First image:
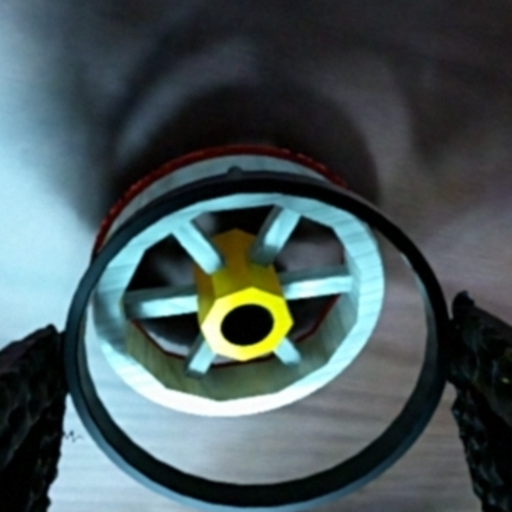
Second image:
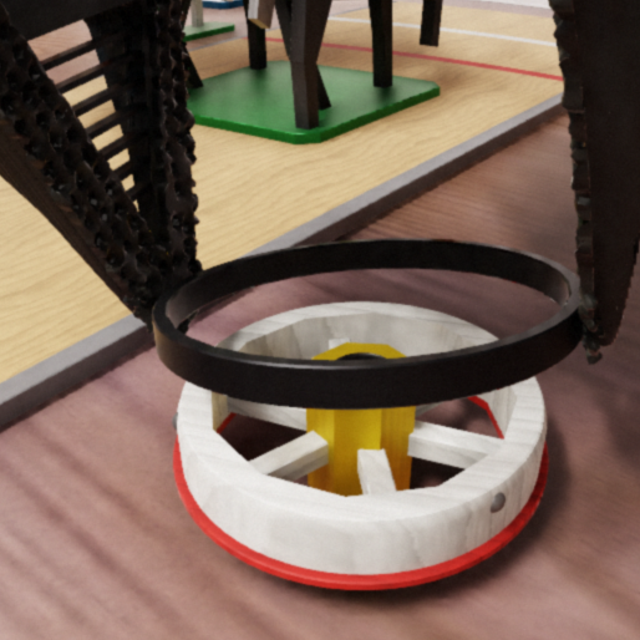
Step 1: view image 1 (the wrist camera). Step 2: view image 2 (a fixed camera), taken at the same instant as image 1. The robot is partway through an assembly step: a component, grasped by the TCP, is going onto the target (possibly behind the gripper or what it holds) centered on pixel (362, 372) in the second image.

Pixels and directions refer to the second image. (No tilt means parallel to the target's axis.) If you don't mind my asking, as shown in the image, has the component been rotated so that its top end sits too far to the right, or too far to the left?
Its top end sits 3° too far to the left.

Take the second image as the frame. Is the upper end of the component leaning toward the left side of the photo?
Yes

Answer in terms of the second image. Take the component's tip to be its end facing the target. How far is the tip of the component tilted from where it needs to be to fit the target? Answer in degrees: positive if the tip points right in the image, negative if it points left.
+3°

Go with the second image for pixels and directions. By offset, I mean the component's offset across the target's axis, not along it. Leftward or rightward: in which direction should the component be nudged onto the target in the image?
Leftward

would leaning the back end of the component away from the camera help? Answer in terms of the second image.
no

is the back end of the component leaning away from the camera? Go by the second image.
yes

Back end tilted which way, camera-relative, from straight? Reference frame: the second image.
Away from the camera.

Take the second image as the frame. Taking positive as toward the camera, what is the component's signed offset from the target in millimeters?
-2.0 mm
